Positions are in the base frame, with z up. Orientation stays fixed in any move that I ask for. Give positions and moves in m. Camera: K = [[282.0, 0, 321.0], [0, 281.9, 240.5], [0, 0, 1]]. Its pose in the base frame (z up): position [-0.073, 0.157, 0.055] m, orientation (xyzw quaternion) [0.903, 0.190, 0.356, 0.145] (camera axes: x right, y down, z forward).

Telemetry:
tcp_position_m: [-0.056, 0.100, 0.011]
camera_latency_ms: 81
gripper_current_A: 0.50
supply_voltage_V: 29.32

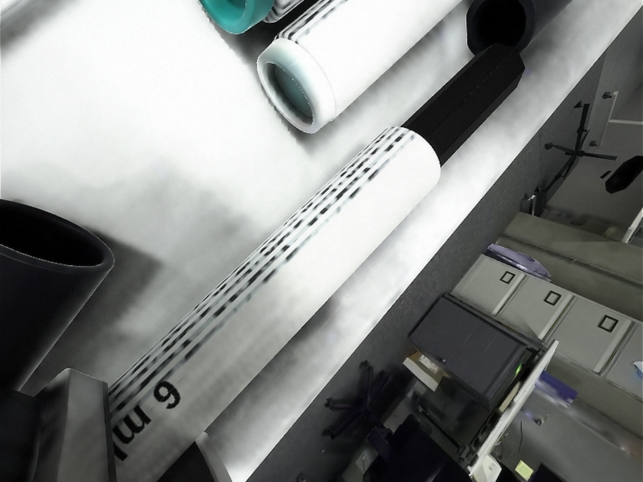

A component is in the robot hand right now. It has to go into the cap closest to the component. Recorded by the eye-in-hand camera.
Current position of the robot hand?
[-0.056, 0.100, 0.011]
